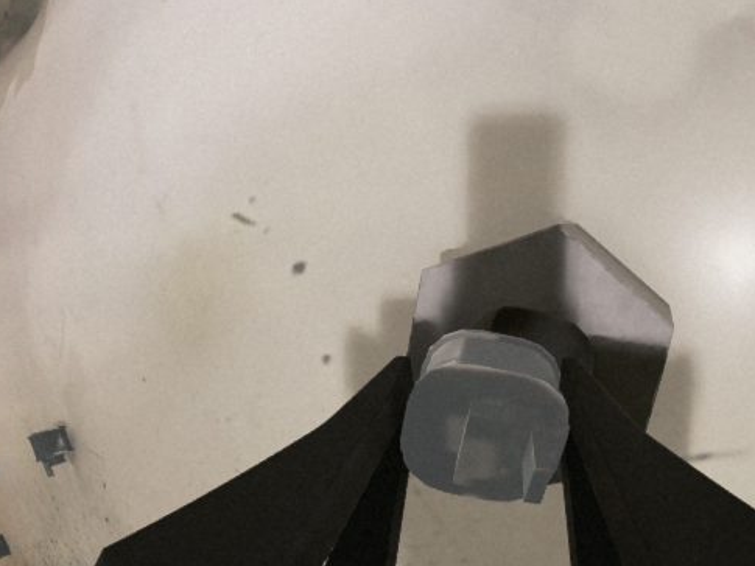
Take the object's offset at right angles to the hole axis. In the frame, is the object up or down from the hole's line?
It's down from the line in the frame.
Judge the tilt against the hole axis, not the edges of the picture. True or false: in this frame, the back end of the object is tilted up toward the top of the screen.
False
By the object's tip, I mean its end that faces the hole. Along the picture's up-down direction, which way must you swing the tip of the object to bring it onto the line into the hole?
Downward
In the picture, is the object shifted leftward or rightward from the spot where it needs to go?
It's shifted leftward.
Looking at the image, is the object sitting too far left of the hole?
Yes
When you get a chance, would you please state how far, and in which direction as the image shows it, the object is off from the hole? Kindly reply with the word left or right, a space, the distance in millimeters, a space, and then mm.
left 5 mm
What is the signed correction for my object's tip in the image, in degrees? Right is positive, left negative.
16°
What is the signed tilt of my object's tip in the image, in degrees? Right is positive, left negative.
-16°
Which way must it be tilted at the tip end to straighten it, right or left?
right
